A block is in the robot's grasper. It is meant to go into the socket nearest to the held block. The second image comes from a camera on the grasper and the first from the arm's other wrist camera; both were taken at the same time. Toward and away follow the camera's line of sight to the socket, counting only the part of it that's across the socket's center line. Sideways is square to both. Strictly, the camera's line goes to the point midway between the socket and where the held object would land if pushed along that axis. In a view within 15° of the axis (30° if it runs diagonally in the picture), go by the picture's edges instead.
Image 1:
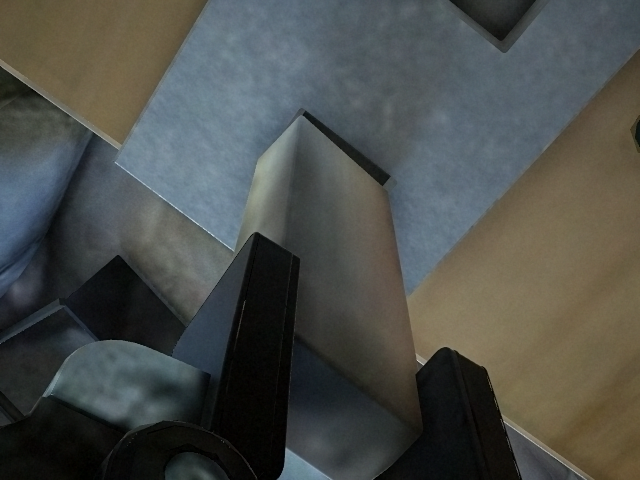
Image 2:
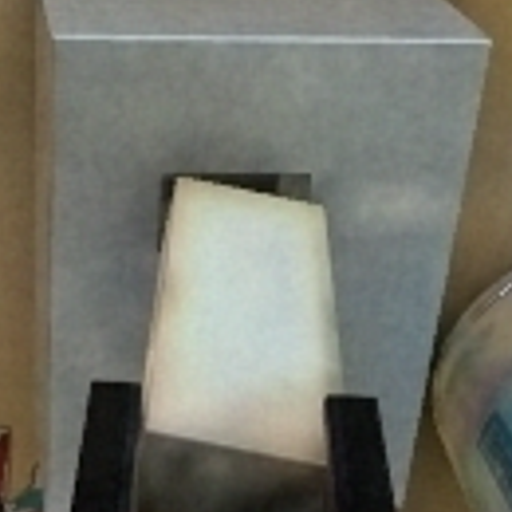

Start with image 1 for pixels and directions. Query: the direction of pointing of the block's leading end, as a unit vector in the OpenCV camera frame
[0.02, -0.47, 0.88]
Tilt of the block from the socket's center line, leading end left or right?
Left
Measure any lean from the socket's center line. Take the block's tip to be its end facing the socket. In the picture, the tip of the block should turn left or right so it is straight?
right
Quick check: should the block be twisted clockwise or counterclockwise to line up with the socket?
counterclockwise
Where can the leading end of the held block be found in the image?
(323,176)
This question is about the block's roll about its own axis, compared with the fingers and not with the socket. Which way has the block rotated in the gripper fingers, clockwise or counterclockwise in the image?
Clockwise
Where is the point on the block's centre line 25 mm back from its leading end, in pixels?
(322,228)
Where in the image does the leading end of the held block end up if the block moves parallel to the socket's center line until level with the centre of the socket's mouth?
(328,169)
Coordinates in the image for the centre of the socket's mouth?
(330,170)
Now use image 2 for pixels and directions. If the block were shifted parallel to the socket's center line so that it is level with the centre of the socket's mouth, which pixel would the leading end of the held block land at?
(236,213)
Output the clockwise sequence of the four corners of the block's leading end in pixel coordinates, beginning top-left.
(177,174), (325,205), (304,276), (161,247)
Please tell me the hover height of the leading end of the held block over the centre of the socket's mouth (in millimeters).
5.5
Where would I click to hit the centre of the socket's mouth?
(233,213)
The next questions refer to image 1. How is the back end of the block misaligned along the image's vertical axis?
Tilted down
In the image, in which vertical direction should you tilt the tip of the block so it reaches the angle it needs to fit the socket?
Down
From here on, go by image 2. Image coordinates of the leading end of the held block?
(242,226)
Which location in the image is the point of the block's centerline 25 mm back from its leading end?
(240,296)
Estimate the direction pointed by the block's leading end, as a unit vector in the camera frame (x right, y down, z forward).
[0.07, -0.53, 0.85]
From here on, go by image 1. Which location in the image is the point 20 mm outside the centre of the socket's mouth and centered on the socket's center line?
(311,198)
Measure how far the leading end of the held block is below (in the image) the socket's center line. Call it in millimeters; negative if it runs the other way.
-0.3
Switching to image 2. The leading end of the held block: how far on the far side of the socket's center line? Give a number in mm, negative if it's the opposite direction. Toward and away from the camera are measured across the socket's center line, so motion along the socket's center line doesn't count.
0.3
